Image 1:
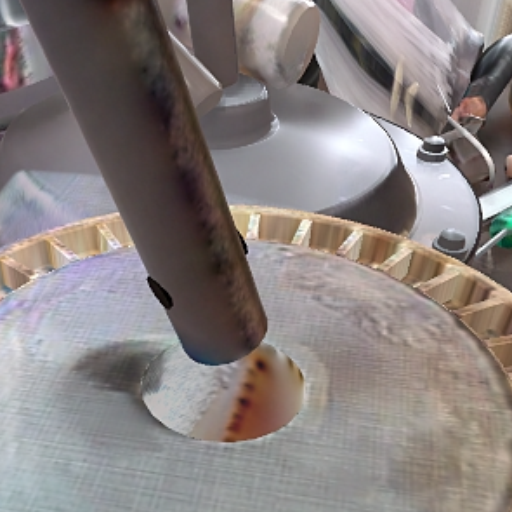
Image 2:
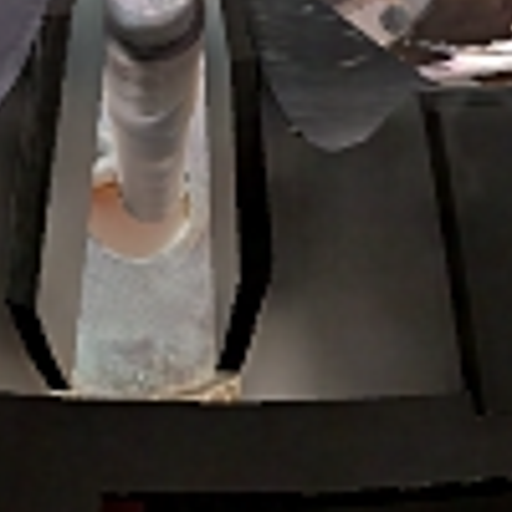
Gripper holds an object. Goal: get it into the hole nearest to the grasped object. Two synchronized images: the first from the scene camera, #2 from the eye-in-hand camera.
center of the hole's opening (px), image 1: [223, 384]
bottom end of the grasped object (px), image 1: [225, 333]
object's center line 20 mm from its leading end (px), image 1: [184, 232]
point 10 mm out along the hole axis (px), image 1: [225, 335]
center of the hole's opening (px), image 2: [136, 202]
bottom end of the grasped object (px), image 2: [151, 193]
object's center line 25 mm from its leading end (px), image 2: [151, 165]
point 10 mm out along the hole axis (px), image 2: [150, 193]
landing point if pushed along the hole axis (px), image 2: [136, 203]
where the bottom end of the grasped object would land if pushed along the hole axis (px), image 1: [223, 384]

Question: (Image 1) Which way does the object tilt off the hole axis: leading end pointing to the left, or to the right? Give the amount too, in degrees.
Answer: right, 18.1°

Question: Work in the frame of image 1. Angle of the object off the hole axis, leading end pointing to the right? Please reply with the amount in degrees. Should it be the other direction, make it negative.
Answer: +18.1

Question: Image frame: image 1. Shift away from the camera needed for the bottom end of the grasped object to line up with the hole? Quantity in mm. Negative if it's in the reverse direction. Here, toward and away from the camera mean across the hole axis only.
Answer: 0

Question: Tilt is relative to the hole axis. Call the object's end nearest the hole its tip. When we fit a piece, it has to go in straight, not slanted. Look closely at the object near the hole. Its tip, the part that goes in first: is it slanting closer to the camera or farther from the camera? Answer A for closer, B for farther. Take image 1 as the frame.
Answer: B
